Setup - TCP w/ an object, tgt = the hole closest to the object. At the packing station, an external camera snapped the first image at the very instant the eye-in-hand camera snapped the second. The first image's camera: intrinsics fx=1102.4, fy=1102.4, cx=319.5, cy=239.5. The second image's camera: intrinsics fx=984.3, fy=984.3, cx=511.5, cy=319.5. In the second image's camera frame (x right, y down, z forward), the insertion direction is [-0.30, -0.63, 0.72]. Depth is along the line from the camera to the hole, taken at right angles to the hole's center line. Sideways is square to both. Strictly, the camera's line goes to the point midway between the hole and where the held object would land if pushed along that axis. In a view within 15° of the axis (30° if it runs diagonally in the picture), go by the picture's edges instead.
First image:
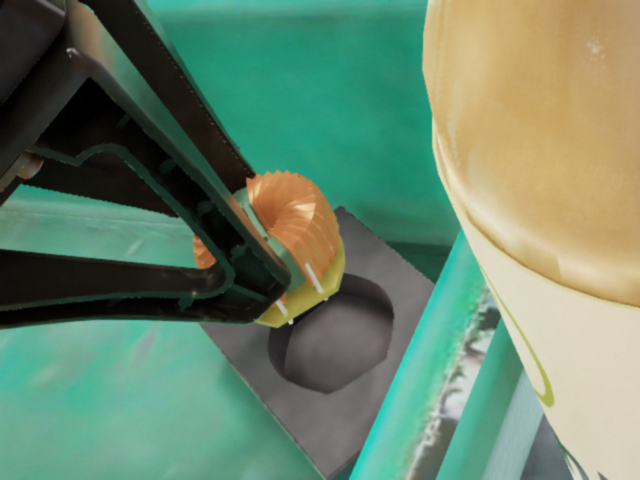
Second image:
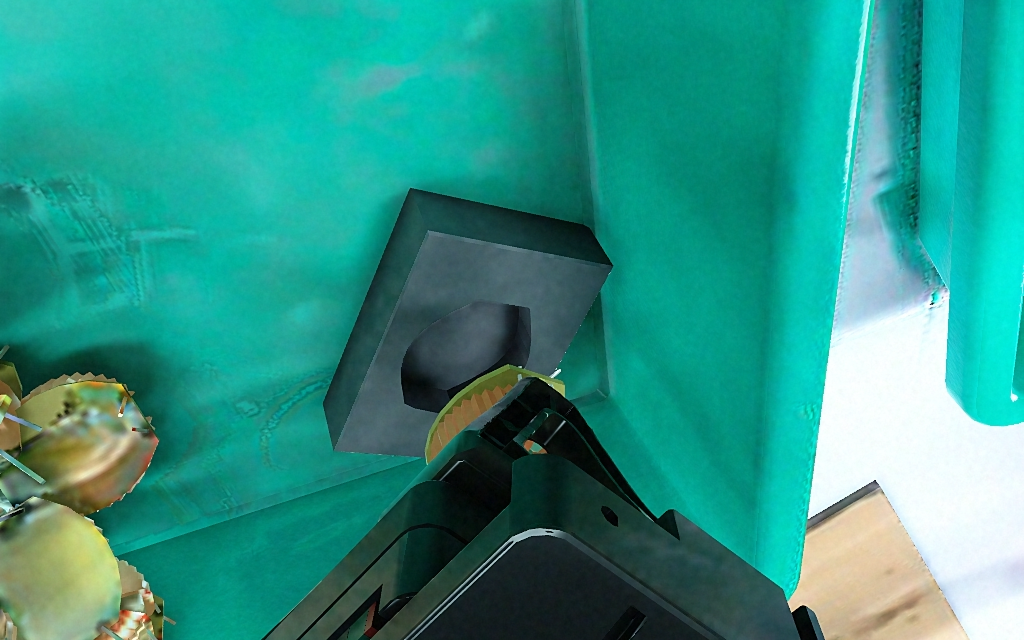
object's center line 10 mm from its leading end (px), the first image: x=263, y=234
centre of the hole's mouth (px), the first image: x=329, y=329
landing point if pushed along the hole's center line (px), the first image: x=321, y=327
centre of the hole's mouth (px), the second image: x=466, y=361
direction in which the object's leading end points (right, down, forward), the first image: [0.38, 0.64, 0.66]
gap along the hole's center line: 23.0 mm
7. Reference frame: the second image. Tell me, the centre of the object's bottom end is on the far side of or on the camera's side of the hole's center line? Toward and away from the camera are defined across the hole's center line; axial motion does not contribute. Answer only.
camera's side
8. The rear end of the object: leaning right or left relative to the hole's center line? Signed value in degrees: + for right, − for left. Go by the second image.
0
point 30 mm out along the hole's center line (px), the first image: x=277, y=245
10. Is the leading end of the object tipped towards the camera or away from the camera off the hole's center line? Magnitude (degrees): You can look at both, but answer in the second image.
0°
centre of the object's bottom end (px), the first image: x=282, y=264
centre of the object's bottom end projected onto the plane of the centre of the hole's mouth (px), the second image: x=466, y=354
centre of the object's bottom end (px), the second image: x=494, y=423
